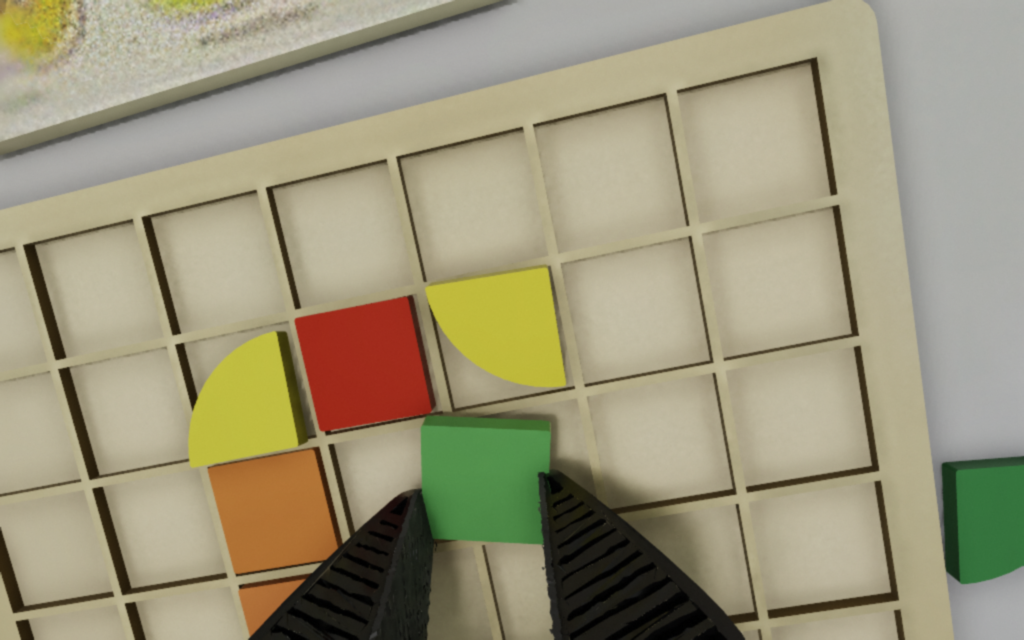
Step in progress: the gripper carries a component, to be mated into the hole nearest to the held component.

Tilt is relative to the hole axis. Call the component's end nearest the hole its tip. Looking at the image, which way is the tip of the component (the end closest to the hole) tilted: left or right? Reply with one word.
left

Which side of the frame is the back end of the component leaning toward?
Right

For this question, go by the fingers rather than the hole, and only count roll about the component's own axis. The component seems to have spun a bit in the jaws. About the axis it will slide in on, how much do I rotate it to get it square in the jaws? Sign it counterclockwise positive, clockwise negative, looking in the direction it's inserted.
12.0°

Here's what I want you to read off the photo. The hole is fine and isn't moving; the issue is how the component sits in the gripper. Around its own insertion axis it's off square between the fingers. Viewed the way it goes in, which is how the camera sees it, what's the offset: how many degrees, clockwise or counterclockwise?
12.0 degrees clockwise

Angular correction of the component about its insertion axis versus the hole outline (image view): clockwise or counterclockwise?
counterclockwise

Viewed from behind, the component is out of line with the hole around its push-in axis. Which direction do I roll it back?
Counterclockwise

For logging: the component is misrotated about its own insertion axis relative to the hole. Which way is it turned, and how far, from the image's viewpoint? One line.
clockwise 13.5 degrees

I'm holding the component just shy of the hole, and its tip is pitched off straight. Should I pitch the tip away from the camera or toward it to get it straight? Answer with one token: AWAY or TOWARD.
AWAY

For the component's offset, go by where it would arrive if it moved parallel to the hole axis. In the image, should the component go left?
No

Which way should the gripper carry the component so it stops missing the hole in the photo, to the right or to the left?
It should carry it to the right.

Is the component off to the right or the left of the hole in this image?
The left
